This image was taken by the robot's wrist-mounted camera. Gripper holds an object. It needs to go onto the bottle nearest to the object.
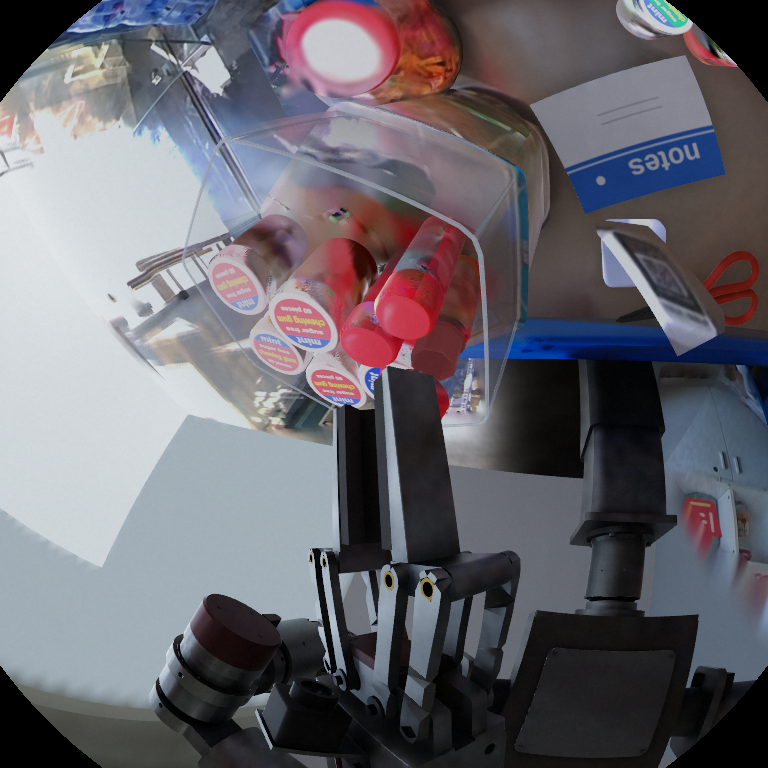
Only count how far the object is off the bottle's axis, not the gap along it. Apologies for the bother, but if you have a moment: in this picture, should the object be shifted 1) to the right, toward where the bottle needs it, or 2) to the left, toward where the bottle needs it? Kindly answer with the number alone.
1

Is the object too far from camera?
Yes

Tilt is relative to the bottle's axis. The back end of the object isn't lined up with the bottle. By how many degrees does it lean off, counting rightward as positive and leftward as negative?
-11°

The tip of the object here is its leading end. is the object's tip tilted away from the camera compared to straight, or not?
yes
